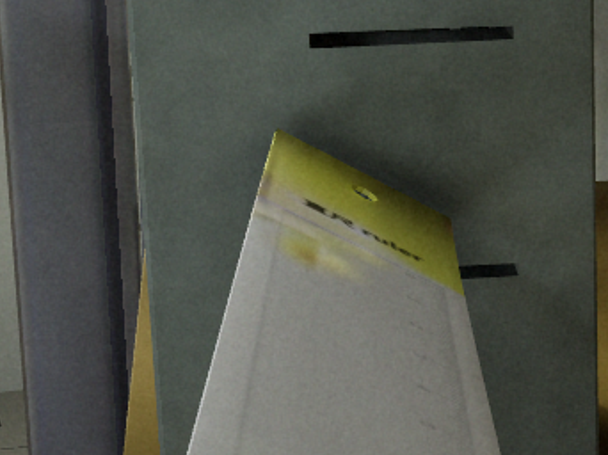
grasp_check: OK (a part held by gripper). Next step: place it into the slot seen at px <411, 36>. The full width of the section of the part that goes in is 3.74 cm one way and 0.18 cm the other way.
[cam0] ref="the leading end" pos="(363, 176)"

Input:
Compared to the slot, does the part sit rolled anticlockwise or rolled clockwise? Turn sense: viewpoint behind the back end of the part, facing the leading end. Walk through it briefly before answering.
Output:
Across its leading end, its midline runs from (276, 130) to (449, 220)
Matched to the slot, that would run from (264, 180) to (461, 171)
So it's rolled about 31° clockwise
So: clockwise
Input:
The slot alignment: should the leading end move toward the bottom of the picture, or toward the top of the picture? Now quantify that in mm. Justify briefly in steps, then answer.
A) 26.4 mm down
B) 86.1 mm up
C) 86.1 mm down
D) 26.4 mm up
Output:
Leading end at (363, 176), slot at (411, 36)
Gap along the axis ≈ 2.5 mm
Pushed straight in, it lands at (363, 172)
Its miss has a component of 135.5 px toward the bottom of the picture
Scale that way ≈ 5.14 px/mm
Offset = 135.5 / 5.14 = 26.4 mm
So: D
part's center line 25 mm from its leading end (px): (364, 216)
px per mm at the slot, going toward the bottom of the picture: 5.2
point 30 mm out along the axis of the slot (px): (420, 65)
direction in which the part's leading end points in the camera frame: [-0.05, -0.17, 0.98]
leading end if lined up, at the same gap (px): (412, 38)
